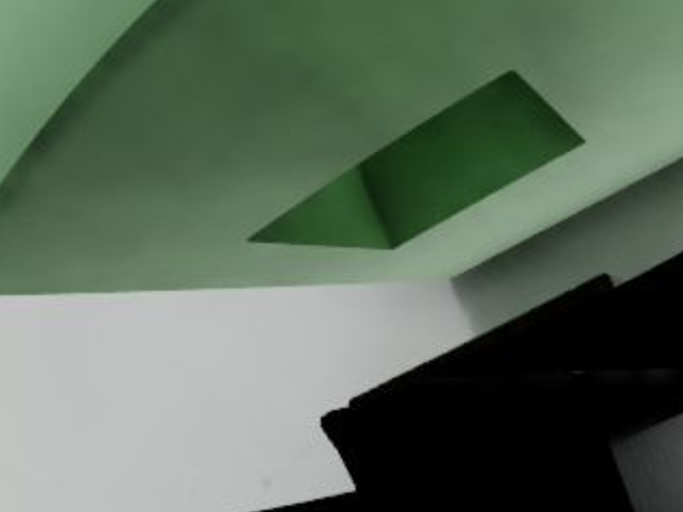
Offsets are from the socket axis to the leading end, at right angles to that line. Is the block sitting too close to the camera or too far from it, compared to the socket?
Too far
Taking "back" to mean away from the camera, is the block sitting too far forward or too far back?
too far back
